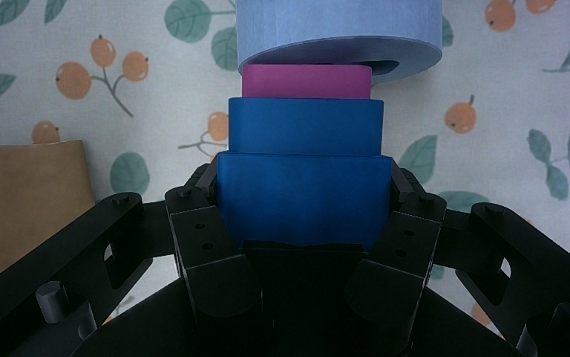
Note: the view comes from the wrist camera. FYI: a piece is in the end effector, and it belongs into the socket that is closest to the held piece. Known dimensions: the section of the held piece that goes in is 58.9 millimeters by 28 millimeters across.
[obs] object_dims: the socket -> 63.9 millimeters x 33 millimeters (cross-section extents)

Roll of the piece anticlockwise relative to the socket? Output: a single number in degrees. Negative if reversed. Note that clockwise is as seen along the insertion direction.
1
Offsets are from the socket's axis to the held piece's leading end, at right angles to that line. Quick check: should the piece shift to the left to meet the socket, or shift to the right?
It should shift to the right.
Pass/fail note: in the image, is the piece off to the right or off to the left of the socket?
Off to the left
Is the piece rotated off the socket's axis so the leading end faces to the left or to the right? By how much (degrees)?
4 degrees right
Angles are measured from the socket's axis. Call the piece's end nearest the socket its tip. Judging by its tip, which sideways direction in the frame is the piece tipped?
Right
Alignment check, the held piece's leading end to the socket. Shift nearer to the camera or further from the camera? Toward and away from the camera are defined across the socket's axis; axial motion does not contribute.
further
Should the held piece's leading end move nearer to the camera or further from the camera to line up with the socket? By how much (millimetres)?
27 mm further
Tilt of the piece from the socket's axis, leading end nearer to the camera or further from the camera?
nearer
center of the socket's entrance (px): [335, 70]
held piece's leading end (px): [306, 69]
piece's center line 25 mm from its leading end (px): [304, 123]
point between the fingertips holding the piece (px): [303, 176]
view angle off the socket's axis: 77 degrees
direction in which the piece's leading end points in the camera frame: [0.03, -0.99, -0.12]
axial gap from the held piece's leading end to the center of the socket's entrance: 5 mm
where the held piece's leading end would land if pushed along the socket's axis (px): [306, 58]
